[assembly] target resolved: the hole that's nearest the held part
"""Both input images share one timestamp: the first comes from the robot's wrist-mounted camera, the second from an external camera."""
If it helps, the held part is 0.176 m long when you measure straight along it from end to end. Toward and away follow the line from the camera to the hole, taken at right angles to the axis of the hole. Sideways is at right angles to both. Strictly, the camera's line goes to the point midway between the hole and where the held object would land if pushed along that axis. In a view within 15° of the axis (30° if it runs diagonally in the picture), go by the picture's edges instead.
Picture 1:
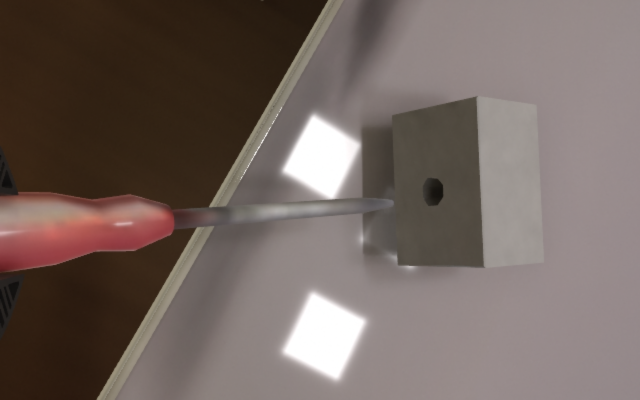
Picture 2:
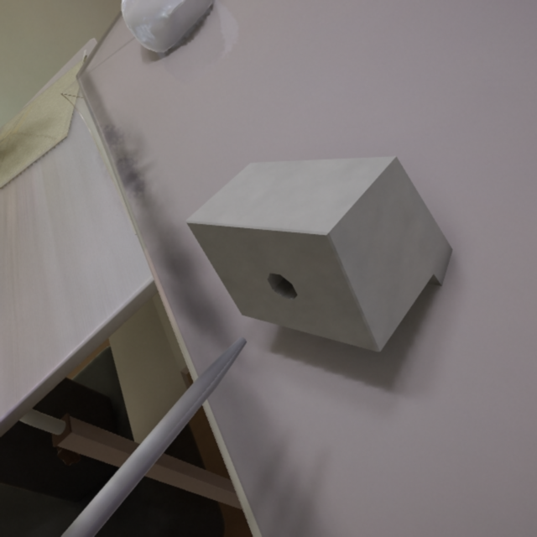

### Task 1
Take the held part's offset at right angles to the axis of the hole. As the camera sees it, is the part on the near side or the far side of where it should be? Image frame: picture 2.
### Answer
the near side
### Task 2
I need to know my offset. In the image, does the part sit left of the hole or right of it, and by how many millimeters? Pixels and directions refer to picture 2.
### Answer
Right of it, 1.8 mm
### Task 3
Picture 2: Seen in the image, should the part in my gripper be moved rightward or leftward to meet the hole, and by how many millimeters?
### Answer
Leftward, 1.8 mm
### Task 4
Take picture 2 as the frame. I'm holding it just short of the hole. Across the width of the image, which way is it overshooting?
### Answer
To the right.
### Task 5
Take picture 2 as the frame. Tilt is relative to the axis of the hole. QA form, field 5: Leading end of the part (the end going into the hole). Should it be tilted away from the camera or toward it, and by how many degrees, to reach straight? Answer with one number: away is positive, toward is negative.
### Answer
-3.0°
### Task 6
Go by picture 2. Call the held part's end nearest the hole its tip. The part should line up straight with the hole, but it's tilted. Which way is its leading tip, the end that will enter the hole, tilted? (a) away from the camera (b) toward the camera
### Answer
a
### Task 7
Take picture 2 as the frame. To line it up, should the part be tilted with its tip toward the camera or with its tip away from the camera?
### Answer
Tilt it 3.0° with its tip toward the camera.
